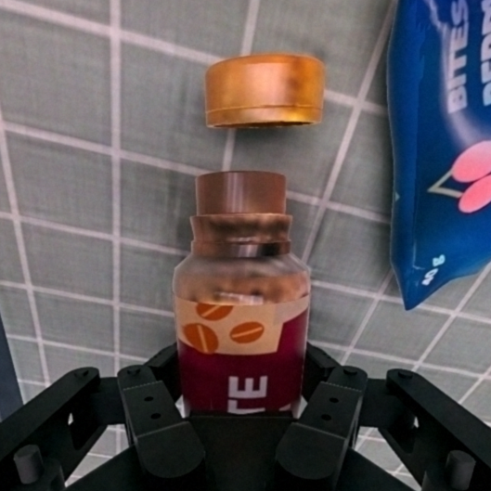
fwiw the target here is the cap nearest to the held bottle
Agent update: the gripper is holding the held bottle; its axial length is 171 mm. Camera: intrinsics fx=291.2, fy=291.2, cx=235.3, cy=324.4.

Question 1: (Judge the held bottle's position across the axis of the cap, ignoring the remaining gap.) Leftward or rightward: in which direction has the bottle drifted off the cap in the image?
Leftward
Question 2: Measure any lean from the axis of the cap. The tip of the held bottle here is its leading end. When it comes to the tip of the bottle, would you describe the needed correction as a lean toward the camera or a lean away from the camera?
Toward
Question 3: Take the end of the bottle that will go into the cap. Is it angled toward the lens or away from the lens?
Away from the lens
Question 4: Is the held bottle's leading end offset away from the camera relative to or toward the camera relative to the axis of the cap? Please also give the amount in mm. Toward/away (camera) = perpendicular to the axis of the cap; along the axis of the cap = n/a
Hard to tell from this view: probably between 11.0 mm toward and 12.0 mm away. A closer look or another angle would help.
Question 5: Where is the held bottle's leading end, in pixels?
[240, 178]
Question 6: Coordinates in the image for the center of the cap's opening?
[263, 125]
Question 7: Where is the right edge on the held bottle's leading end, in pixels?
[286, 177]
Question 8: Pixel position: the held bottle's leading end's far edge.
[242, 184]
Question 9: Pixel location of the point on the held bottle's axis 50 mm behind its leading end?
[241, 311]
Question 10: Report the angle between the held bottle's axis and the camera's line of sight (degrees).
82.3°
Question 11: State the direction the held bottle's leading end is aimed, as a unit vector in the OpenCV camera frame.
[-0.01, -0.95, -0.33]
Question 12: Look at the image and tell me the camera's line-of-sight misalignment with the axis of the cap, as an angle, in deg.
87.6°
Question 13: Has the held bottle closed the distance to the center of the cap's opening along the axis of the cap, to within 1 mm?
no
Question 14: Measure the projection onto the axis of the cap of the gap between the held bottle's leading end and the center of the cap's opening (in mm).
15.8 mm
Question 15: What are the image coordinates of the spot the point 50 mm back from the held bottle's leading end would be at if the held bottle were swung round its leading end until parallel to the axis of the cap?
[242, 301]
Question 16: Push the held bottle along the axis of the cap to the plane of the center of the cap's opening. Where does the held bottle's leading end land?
[240, 125]
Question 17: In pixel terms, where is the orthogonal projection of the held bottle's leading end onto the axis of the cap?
[262, 177]
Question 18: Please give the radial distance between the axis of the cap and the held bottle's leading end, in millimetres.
7.9 mm
